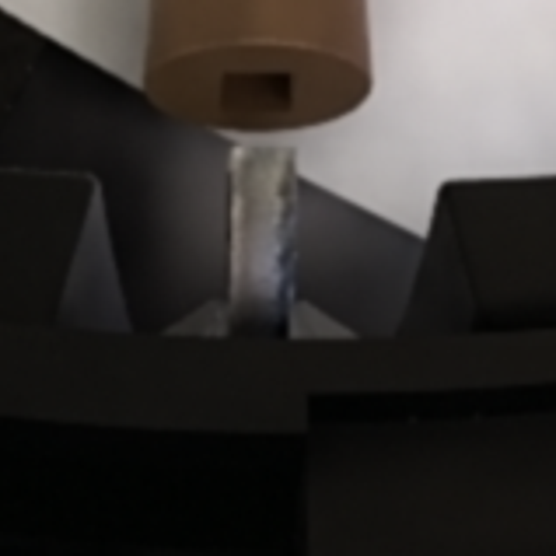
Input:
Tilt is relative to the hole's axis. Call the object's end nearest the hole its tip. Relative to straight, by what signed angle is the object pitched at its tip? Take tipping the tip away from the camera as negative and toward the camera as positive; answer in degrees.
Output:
+16°
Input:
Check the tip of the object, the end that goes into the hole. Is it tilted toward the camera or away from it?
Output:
Toward the camera
